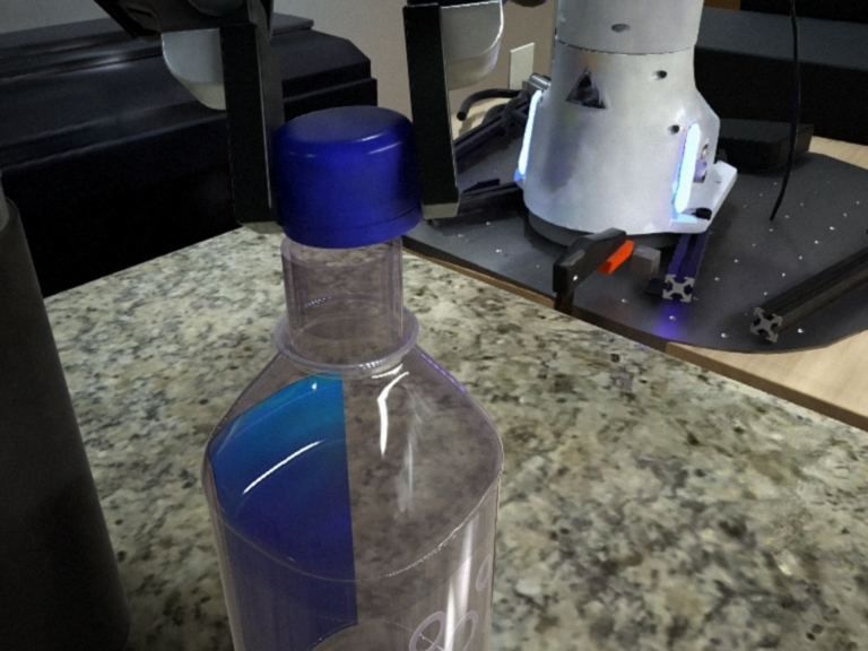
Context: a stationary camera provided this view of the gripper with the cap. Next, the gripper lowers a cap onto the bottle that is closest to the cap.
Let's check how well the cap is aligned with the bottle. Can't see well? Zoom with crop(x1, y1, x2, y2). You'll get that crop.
crop(220, 90, 450, 320)
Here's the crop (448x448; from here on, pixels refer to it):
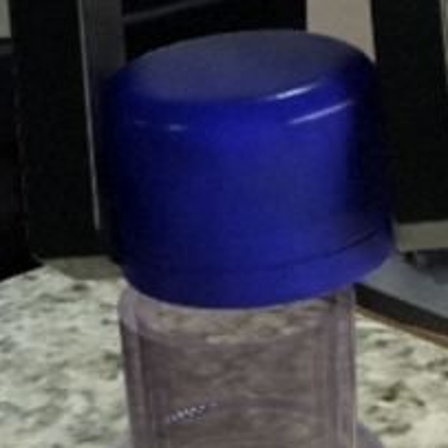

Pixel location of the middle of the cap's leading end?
x=261, y=248

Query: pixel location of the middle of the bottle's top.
x=236, y=298

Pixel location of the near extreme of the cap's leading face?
x=266, y=308

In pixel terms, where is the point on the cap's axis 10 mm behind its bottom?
x=248, y=159

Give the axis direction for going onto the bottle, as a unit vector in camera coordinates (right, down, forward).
[0.00, 0.86, 0.51]

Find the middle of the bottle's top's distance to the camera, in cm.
16.7 cm

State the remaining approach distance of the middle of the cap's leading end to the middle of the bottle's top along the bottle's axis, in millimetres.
4.7 mm

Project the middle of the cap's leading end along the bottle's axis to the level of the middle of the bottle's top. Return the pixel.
x=263, y=289

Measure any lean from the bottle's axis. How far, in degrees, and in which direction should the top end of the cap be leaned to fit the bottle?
5° to the right

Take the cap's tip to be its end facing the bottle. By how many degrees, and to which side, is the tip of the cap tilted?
5° to the right

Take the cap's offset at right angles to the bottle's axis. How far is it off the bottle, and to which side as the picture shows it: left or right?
2.9 mm to the right

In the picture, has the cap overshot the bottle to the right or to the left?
It has overshot to the right.

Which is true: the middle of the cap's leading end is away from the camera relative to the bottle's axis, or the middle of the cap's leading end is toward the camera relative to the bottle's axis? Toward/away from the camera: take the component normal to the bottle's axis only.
Away

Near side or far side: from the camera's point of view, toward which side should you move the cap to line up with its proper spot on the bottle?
Near side
